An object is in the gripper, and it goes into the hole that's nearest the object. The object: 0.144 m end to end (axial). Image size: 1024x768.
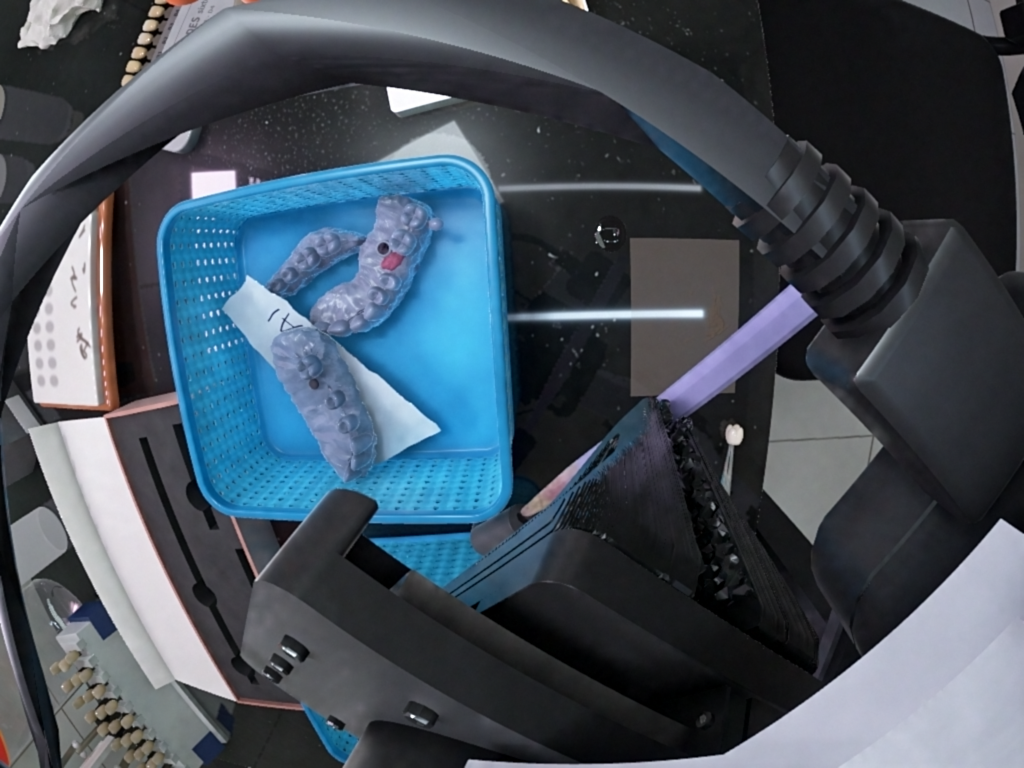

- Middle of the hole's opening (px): (523, 520)
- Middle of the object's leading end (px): (523, 514)
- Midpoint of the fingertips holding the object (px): (652, 422)
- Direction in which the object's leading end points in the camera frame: [-0.44, 0.51, 0.74]
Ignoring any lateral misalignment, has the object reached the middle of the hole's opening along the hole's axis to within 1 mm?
Yes
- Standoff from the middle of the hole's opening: 0 mm
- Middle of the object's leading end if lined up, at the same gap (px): (524, 520)
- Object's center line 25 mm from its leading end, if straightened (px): (562, 493)
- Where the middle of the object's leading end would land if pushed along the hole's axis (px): (522, 515)
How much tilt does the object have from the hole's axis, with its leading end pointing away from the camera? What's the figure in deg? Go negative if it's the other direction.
7.1
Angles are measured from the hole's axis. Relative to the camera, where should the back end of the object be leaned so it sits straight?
Away from the camera
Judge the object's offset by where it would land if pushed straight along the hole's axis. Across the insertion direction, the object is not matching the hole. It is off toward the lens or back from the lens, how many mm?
Back from the lens, 1 mm.
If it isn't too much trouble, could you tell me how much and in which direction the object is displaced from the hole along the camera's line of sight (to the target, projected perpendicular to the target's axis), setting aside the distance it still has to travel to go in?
1 mm away from the camera
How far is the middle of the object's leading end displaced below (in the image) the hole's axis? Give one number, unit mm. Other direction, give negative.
-2
